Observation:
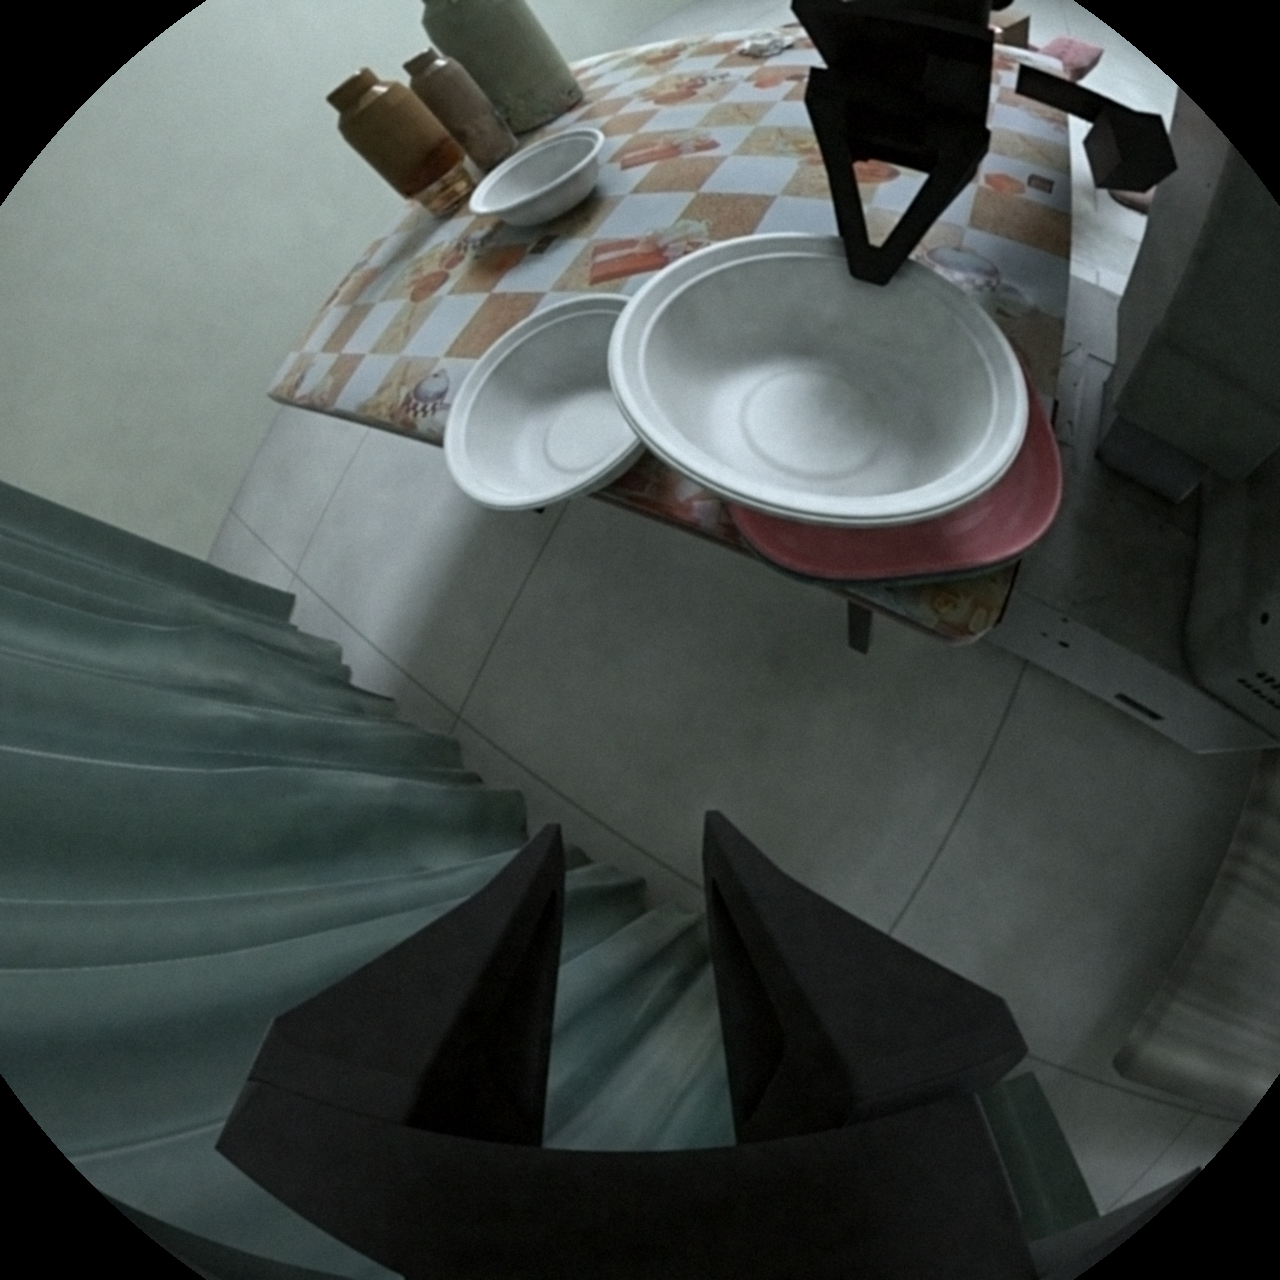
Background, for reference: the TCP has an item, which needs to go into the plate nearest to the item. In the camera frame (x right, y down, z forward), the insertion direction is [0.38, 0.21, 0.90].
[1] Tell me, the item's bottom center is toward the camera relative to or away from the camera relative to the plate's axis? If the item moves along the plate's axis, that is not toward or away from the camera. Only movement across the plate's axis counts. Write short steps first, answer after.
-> Bottom at (815, 419), plate at (883, 408)
Gap along the axis ≈ 15.5 mm
Pushed straight in, it lands at (819, 441)
Its miss has a component of 32.1 px toward the camera
Scale that way ≈ 1.99 px/mm
Offset = 32.1 / 1.99 = 16.1 mm
Answer: Toward

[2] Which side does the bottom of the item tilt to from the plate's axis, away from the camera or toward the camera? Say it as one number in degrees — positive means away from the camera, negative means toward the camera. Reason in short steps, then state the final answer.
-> If it were straight, the item would be seen about 35° from end-on
It's seen about 41° from end-on
Its back end leans 41 - 35 = 6° away from the camera, so its bottom points toward the camera
Answer: -6

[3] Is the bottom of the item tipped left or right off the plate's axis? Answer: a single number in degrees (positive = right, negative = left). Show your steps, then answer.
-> Bottom at (815, 419)
30 mm back along its center line: (821, 363)
If it were straight, that would be at (805, 369)
The difference has a component of 16.5 px right
At about 2.96 px/mm, that's 16.5 / 2.96 = 5.6 mm
Its back end leans asin(5.6 / 30) = 11° that way, so its bottom points left
Answer: -11
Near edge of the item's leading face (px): (818, 507)
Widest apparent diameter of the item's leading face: 205 px
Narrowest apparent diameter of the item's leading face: 153 px
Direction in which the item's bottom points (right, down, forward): [0.19, 0.29, 0.94]
